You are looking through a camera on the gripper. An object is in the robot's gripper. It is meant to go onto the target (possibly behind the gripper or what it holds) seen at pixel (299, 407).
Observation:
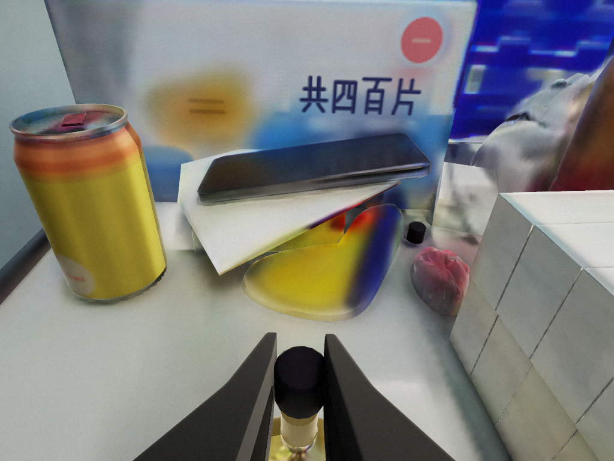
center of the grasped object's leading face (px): (300, 394)
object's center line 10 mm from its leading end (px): (300, 374)
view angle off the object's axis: 30°
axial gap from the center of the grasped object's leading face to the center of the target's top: 7 mm
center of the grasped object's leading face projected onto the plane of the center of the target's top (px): (299, 407)
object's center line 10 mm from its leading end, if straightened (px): (300, 373)
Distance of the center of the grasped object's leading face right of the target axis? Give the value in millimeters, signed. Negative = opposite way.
0
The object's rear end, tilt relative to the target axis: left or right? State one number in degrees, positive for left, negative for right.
-1
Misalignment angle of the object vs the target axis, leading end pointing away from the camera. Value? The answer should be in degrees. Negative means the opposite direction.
3
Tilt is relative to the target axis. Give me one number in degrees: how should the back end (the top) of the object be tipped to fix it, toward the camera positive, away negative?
-3°
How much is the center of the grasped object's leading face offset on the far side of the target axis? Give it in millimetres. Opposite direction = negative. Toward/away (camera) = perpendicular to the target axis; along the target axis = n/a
0
